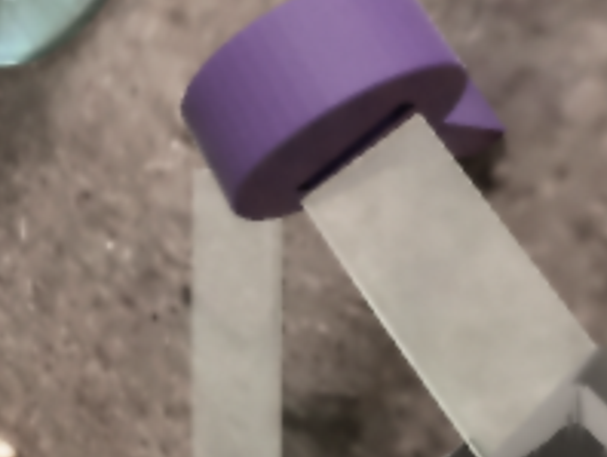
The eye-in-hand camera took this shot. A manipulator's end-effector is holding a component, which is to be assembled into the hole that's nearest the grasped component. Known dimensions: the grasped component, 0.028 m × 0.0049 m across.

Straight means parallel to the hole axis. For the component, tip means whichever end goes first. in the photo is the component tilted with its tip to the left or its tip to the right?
left

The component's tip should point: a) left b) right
b
